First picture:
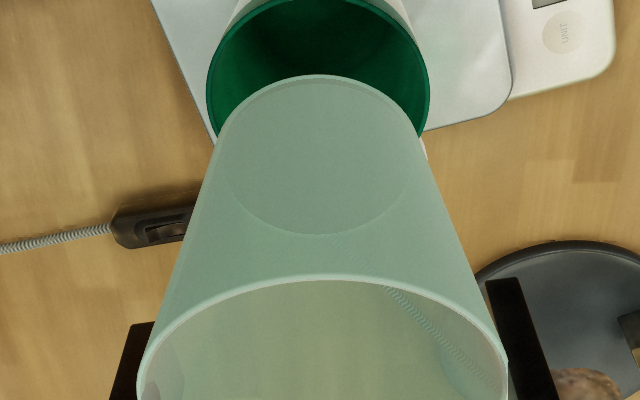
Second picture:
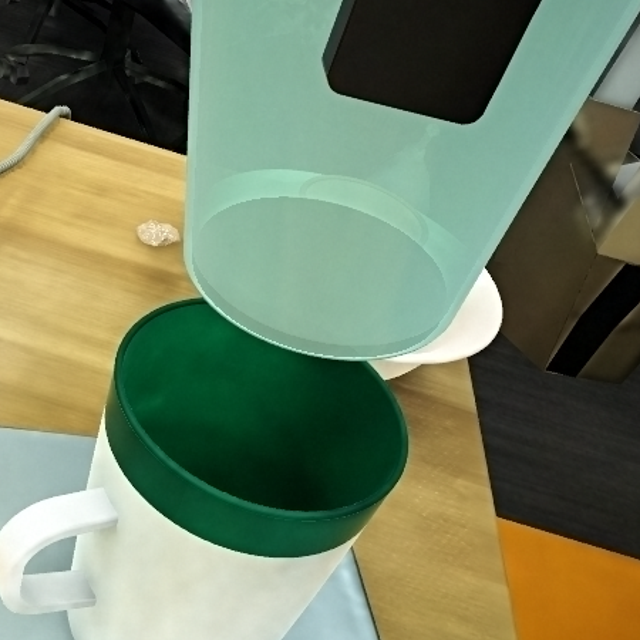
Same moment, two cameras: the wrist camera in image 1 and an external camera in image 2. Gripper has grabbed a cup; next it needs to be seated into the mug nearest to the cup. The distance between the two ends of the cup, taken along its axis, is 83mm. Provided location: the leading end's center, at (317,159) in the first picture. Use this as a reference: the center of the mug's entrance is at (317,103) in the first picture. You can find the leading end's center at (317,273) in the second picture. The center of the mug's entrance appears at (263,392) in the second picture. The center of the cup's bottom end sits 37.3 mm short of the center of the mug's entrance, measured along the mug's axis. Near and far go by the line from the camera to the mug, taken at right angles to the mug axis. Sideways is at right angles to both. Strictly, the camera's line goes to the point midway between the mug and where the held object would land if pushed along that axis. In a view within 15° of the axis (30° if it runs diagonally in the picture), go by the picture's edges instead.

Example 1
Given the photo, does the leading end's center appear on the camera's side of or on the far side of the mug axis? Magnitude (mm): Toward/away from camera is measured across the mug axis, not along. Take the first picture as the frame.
Camera's side, 0.1 mm
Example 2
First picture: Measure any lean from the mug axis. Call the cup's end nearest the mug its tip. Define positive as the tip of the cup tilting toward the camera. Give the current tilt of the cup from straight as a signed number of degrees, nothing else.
7
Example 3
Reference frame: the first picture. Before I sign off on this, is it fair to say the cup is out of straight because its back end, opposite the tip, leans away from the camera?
Yes
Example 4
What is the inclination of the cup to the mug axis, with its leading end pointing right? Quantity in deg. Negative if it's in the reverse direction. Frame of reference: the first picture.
-2
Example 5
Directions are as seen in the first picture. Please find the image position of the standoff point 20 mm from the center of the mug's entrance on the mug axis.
(316,131)
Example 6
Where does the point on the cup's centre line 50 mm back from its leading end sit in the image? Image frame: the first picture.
(320,287)
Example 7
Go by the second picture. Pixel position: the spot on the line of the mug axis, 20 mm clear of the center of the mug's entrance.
(290,331)
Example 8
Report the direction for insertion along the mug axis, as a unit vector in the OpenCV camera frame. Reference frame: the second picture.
[-0.23, 0.75, 0.62]
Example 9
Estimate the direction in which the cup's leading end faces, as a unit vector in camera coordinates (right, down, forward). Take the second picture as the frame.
[-0.10, 0.77, 0.63]
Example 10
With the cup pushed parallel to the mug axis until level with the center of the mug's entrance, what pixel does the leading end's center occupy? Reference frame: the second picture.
(263,394)
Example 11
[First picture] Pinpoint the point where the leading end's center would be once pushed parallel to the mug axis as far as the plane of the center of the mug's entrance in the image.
(319,102)
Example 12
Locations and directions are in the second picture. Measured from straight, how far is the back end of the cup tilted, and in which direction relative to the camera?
3°, toward the camera
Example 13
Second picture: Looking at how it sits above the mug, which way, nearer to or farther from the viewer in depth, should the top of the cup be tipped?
Away from the viewer
